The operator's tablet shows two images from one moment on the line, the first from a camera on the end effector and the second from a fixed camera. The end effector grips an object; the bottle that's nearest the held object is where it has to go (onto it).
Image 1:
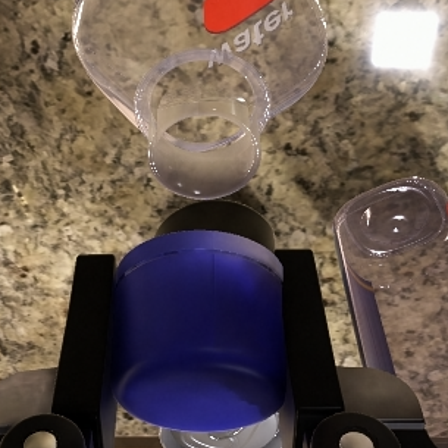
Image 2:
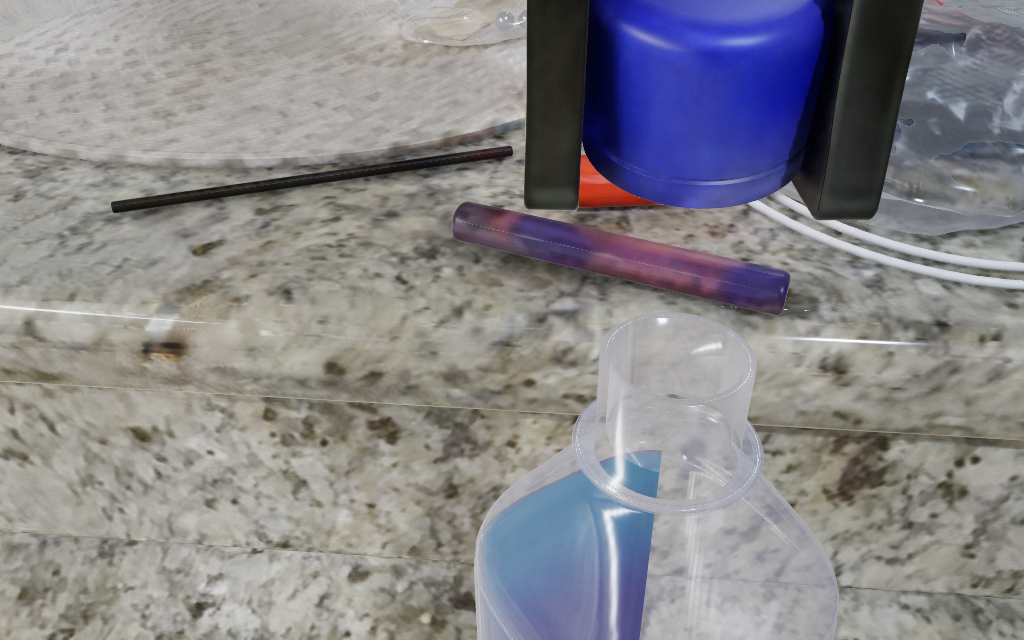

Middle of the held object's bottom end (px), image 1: (199, 278)
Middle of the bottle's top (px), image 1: (204, 156)
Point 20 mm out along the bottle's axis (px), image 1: (206, 216)
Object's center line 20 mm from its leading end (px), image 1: (200, 382)
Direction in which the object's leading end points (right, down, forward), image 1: [0.03, -0.75, 0.67]
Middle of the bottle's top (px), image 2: (677, 355)
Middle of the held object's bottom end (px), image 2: (692, 139)
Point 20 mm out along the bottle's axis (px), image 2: (691, 250)
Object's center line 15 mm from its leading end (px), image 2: (705, 40)
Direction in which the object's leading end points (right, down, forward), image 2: [0.04, 0.68, 0.73]
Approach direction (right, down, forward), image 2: [0.01, 0.81, 0.58]
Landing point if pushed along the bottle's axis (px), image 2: (666, 353)
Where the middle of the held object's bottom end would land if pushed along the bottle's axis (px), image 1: (196, 154)
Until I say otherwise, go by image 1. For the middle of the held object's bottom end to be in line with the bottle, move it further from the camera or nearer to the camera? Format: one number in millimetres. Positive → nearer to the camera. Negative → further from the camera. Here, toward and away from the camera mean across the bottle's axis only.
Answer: -0.5
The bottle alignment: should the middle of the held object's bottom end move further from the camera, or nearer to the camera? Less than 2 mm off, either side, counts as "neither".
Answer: neither
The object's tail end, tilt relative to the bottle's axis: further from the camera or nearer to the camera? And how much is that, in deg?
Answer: Further, 12°
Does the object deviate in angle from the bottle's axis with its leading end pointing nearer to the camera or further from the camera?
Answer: Nearer
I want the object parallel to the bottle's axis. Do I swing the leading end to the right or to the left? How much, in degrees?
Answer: Left, 1°
